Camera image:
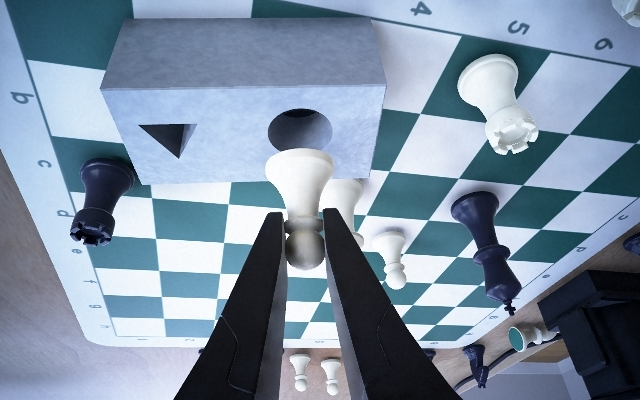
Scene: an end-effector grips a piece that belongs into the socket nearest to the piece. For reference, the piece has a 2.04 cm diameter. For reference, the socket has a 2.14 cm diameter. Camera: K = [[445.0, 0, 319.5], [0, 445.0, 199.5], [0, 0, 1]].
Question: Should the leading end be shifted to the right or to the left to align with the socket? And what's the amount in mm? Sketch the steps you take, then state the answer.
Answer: Leading end at (299,163), socket at (300,133)
Gap along the axis ≈ 17.1 mm
Pushed straight in, it lands at (297,124)
Its miss has a component of 2.2 px to the left
Scale that way ≈ 3.07 px/mm
Offset = 2.2 / 3.07 = 0.7 mm
Answer: right, 0.7 mm

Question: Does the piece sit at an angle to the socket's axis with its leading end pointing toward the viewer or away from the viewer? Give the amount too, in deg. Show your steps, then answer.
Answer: If it were straight, the piece would be seen about 48° from end-on
It's seen about 62° from end-on
Its rear end leans 62 - 48 = 14° away from the viewer, so its leading end points toward the viewer
Answer: toward, 14°

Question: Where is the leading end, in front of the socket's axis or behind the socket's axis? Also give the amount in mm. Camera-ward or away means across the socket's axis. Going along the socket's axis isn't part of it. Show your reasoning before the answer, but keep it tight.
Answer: Leading end at (299,163), socket at (300,133)
Gap along the axis ≈ 17.1 mm
Pushed straight in, it lands at (297,124)
Its miss has a component of 9.5 px toward the viewer
Scale that way ≈ 2.26 px/mm
Offset = 9.5 / 2.26 = 4.2 mm
Answer: in front, 4.2 mm
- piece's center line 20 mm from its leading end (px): (303,226)
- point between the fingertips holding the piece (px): (299,220)
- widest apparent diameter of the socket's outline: 65 px
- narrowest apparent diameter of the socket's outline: 47 px
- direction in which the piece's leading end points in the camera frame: [-0.07, -0.91, 0.40]
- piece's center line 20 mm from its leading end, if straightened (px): (303,218)
